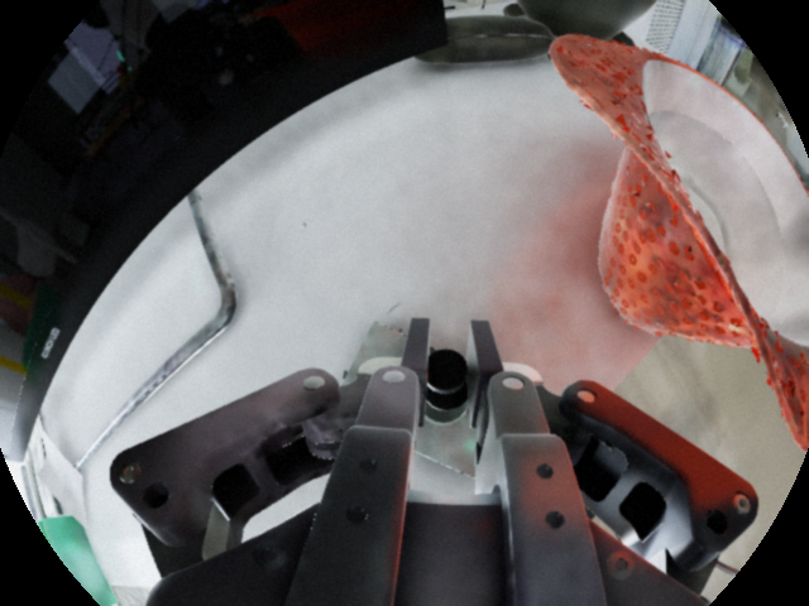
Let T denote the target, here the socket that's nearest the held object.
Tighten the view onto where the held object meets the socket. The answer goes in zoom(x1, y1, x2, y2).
zoom(390, 320, 520, 450)
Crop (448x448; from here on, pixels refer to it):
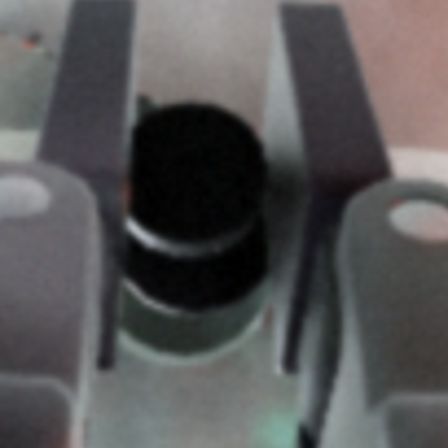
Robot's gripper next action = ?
Tilt the held object's back end 19 deg toward the bottom of the picture, pivoting on its leading end. Shift the held object 2 mm to the left and 4 mm toward the bottom of the picture. Then guide it straight in.
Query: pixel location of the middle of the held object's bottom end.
[195, 239]
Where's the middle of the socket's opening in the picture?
[180, 273]
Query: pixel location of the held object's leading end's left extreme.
[112, 241]
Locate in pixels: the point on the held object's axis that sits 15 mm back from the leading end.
[192, 193]
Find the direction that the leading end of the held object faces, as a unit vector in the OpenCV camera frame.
[0.15, 0.59, 0.79]
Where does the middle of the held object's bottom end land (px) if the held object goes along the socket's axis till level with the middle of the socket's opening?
[196, 239]
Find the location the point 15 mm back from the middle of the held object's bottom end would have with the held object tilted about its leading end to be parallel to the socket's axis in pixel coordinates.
[192, 237]
